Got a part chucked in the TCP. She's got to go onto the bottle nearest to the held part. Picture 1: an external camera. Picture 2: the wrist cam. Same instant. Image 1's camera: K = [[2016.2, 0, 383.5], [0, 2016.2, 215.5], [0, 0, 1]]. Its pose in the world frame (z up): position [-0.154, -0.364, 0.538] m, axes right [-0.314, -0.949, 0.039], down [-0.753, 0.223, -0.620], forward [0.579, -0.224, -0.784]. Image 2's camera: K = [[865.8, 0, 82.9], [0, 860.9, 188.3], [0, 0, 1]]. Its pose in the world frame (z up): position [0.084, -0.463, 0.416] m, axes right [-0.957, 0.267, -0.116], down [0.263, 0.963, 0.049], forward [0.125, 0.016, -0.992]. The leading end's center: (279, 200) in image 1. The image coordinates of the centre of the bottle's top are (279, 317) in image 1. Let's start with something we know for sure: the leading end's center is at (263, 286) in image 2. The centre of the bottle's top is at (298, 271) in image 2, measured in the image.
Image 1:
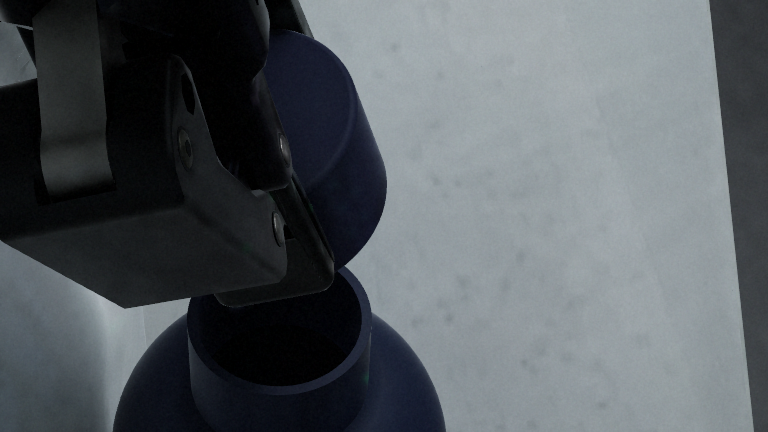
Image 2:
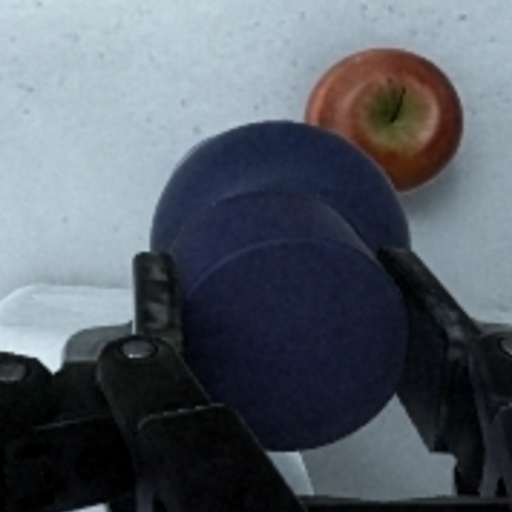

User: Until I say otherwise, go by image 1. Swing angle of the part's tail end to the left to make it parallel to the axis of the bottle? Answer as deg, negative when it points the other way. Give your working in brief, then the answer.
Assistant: Leading end at (279, 200)
10 mm back along its center line: (266, 172)
If it were straight, that would be at (279, 167)
The difference has a component of 13.4 px to the left
At about 5.37 px/mm, that's 13.4 / 5.37 = 2.5 mm
Its tail end leans asin(2.5 / 10) = 14° that way, so its leading end points to the right
Answer: -14
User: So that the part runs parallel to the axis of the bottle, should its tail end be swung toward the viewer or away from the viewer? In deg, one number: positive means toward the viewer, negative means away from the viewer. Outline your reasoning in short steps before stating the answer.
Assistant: Leading end at (279, 200)
10 mm back along its center line: (266, 172)
If it were straight, that would be at (279, 167)
The difference has a component of 3.5 px toward the viewer
At about 4.13 px/mm, that's 3.5 / 4.13 = 0.8 mm
Its tail end leans asin(0.8 / 10) = 5° that way, so its leading end points away from the viewer
Answer: -5
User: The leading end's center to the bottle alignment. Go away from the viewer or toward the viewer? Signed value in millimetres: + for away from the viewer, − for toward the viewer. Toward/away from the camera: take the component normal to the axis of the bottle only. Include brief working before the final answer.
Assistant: Leading end at (279, 200), bottle at (279, 317)
Gap along the axis ≈ 24.0 mm
Pushed straight on, it lands at (279, 276)
Its miss has a component of 41.3 px away from the viewer
Scale that way ≈ 4.08 px/mm
Offset = 41.3 / 4.08 = 10.1 mm
Answer: -10.1
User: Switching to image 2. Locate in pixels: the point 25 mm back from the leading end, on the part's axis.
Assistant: (287, 344)
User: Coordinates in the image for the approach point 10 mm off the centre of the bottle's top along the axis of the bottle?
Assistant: (304, 277)
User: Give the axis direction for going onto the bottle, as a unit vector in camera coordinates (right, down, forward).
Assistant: [0.12, -0.05, 0.99]
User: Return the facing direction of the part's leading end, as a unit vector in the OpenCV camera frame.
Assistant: [0.03, -0.30, 0.95]
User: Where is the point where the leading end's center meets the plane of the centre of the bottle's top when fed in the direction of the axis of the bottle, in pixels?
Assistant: (253, 269)
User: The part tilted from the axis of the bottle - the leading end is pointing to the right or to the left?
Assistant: left
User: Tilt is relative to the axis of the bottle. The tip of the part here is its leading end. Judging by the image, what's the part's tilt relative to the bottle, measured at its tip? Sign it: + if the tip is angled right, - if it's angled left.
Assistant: -5°
